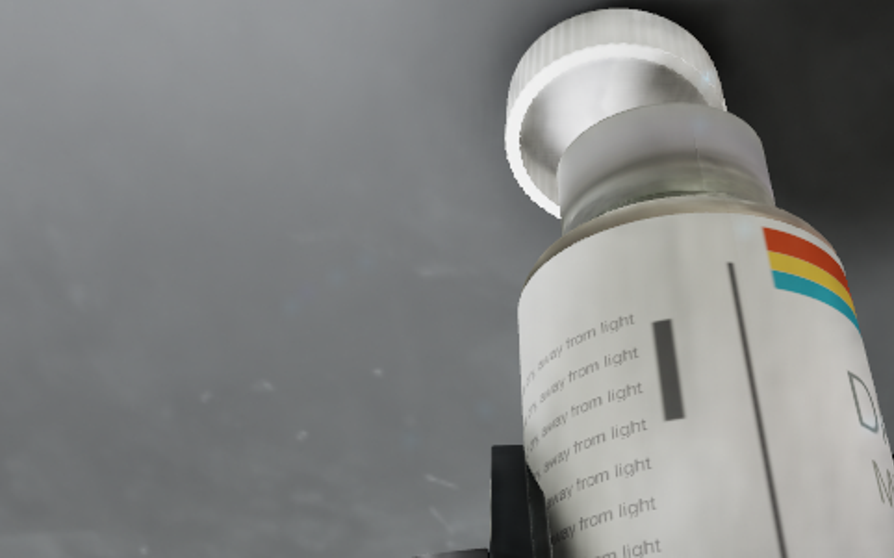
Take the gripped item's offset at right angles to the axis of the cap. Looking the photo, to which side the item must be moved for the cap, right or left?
Left

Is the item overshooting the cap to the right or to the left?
right

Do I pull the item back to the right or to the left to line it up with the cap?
left

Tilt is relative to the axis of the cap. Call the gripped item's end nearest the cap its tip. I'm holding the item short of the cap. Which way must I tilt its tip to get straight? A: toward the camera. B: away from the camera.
B
